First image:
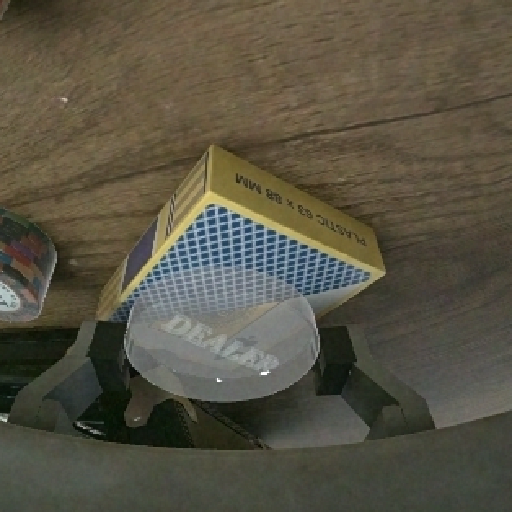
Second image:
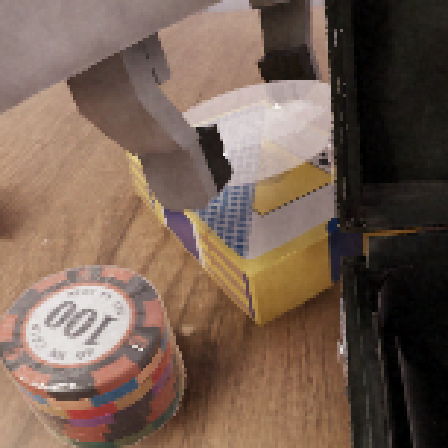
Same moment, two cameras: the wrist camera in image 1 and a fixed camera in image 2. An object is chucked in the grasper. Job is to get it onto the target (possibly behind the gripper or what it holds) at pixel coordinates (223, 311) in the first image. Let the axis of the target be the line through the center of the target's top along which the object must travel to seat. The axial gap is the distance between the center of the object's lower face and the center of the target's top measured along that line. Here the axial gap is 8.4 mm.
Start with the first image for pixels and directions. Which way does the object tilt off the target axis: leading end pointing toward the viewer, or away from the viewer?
Away

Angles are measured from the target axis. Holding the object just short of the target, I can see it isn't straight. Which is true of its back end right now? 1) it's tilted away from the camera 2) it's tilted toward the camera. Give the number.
2

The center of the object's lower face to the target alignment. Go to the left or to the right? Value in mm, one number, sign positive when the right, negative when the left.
0.3
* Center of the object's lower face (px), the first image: (222, 332)
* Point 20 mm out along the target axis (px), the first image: (222, 365)
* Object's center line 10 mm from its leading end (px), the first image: (221, 357)
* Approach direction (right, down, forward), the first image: [-0.02, -0.65, 0.76]
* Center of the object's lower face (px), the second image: (253, 141)
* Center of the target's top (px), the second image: (259, 163)
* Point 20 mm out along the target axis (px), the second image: (252, 109)
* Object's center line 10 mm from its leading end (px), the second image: (245, 113)
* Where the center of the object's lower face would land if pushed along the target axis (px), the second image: (256, 163)
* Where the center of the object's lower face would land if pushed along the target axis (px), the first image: (222, 310)

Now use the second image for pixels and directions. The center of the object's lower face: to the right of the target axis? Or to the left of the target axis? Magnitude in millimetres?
0.9 mm left

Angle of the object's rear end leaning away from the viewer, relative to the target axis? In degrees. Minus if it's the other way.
5

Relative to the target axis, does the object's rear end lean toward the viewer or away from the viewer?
Away
